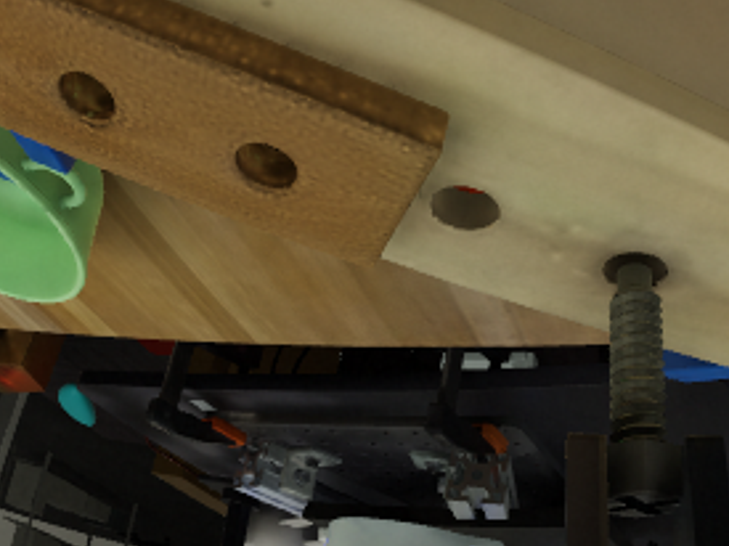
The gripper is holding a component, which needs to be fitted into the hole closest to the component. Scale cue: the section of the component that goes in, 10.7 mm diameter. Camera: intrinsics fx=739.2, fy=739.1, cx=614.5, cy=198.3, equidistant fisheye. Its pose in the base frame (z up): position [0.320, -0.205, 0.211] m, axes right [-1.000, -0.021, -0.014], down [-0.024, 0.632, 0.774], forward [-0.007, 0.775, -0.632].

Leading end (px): [634, 271]
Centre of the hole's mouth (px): [634, 271]
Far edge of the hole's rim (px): [634, 288]
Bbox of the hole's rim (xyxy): [602, 253, 666, 288]
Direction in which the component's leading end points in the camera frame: [-0.01, -0.79, 0.61]
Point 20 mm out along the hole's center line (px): [634, 353]
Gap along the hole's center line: 1.1 mm
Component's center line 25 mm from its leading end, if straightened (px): [634, 376]
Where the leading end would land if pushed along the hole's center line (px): [634, 266]
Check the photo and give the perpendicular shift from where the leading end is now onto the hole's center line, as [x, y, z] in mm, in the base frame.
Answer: [-0.1, 1.9, 0.0]
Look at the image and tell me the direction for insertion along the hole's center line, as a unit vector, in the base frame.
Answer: [0.00, 0.00, -1.00]
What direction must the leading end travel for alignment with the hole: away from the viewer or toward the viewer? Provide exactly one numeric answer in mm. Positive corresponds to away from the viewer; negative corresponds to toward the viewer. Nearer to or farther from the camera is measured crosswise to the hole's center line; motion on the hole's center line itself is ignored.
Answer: 1.9
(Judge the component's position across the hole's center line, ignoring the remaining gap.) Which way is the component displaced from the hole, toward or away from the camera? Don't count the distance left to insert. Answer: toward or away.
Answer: toward
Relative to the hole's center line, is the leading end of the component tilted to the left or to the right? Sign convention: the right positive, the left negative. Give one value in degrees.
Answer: -1.3
